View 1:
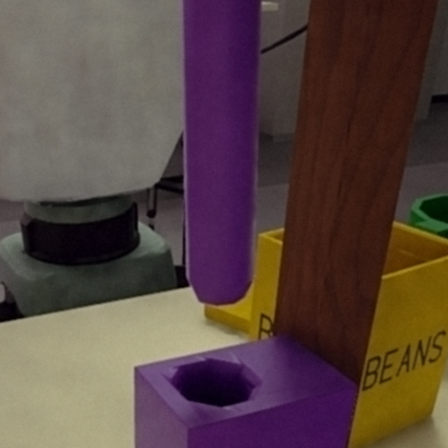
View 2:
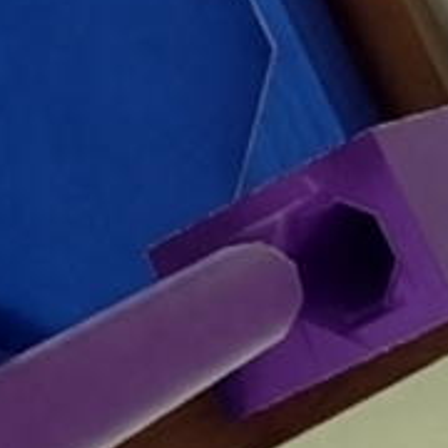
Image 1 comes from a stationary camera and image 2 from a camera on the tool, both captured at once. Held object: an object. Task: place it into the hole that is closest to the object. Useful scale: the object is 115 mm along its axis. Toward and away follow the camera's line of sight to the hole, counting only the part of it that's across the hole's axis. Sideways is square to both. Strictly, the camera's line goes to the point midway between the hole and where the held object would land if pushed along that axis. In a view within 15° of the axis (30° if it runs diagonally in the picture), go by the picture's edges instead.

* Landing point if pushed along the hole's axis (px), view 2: (337, 257)
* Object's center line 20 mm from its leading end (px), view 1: (220, 152)
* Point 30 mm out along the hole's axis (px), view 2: (177, 323)
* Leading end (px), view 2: (268, 284)
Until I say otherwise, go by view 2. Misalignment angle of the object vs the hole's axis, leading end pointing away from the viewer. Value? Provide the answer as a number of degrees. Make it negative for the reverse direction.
2
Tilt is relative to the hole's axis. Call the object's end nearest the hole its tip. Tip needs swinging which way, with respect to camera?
Toward the camera.
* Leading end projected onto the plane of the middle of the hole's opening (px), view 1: (214, 383)
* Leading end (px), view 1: (220, 298)
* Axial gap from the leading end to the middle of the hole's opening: 14.3 mm
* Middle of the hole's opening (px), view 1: (216, 381)
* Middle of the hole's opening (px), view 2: (335, 261)
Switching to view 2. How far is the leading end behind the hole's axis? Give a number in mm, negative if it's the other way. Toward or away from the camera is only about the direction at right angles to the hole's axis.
-0.4
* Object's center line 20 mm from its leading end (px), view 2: (167, 342)
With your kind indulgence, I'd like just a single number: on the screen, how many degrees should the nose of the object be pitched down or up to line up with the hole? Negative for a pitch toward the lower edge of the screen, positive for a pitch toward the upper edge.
-4°
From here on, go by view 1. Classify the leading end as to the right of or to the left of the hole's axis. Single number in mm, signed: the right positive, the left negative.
-0.3
